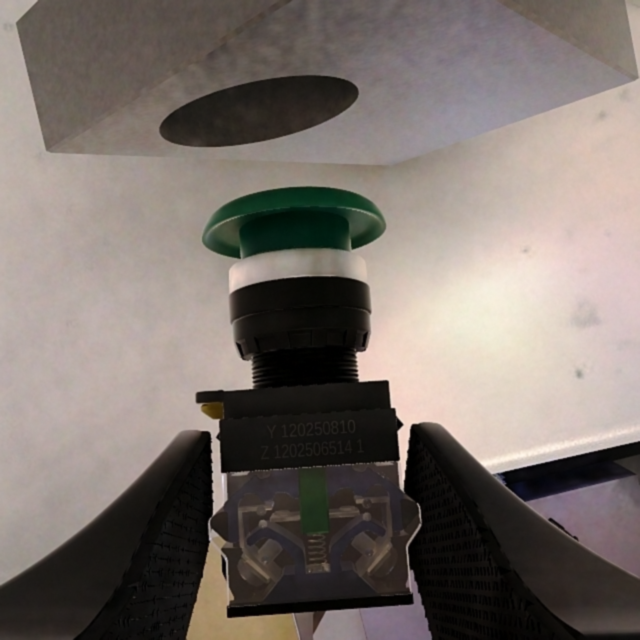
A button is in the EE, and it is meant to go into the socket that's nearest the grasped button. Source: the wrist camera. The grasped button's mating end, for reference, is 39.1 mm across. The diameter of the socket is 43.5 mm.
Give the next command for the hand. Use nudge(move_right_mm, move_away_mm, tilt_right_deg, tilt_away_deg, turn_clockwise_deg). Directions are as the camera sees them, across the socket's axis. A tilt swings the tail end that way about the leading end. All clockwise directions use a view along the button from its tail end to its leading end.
nudge(-3.0, 2.4, 8, 12, 0)

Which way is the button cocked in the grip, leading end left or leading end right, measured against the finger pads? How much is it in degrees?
Left, 2.8°

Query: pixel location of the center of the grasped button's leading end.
[295, 211]

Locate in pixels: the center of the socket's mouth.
[260, 116]

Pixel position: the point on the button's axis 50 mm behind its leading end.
[310, 448]

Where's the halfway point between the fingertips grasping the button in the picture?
[314, 459]

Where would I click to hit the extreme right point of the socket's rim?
[358, 95]

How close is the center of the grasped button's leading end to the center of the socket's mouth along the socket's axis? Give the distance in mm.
21.8 mm

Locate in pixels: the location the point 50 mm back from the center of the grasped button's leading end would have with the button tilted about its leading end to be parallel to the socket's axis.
[343, 436]
